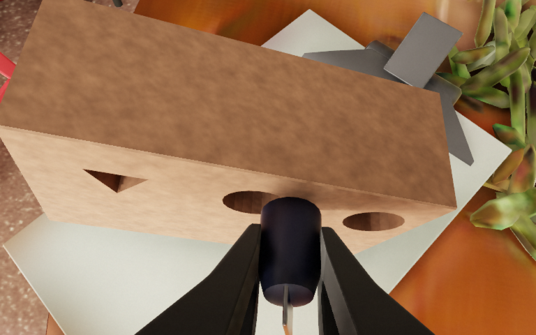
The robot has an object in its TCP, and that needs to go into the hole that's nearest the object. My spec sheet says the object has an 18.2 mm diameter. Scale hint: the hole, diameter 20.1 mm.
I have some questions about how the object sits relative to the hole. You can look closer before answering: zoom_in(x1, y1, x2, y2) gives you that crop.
zoom_in(160, 125, 370, 335)
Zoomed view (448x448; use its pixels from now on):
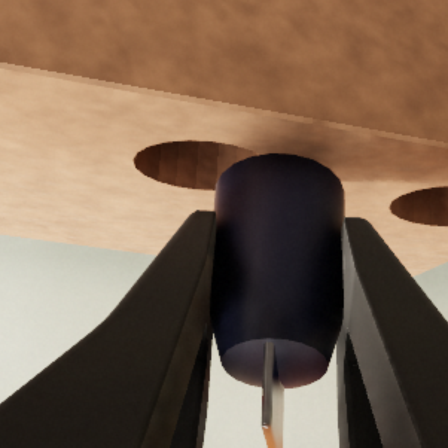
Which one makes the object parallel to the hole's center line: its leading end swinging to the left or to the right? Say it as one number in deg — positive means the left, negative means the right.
1
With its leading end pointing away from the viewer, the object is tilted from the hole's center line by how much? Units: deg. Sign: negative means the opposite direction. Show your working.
If it were straight, the object would be seen about 71° from end-on
It's seen about 53° from end-on
Its rear end leans 71 - 53 = 18° toward the viewer, so its leading end points away from the viewer
So: 18
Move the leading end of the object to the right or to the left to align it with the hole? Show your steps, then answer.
Leading end at [279, 194], hole at [203, 167]
Gap along the axis ≈ 3.8 mm
Pushed straight in, it lands at [280, 169]
Its miss has a component of 77.2 px to the right
Scale that way ≈ 6.93 px/mm
Offset = 77.2 / 6.93 = 11.1 mm
So: Left
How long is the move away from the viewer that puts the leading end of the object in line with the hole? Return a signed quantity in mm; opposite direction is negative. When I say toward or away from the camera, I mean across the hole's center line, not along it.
0.6
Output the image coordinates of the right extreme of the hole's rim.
[273, 170]
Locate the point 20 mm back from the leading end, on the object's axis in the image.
[275, 321]
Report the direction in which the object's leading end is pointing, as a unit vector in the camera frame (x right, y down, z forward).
[0.06, -0.72, 0.70]
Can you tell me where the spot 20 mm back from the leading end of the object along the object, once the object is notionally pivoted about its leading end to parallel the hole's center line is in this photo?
[274, 339]
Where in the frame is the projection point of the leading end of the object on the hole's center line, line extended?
[201, 192]
